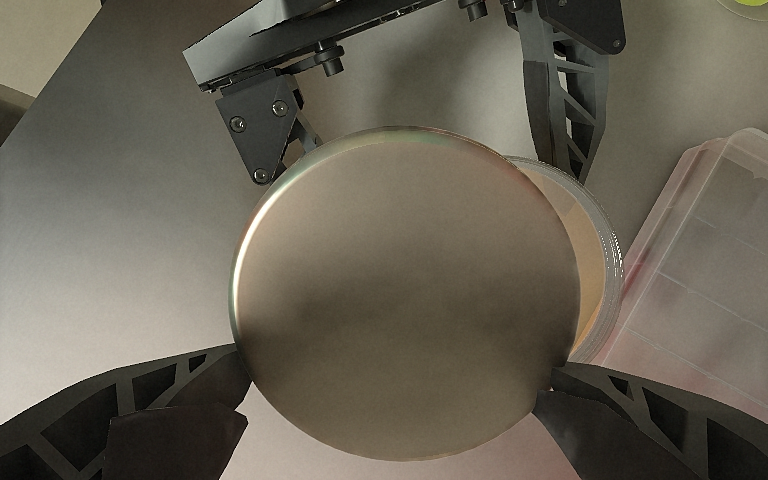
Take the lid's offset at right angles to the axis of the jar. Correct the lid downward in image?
No
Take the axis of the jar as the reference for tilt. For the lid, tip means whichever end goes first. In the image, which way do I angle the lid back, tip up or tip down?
Tip down
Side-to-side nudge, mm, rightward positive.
33 mm
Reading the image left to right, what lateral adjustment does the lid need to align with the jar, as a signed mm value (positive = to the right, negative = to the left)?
+33 mm
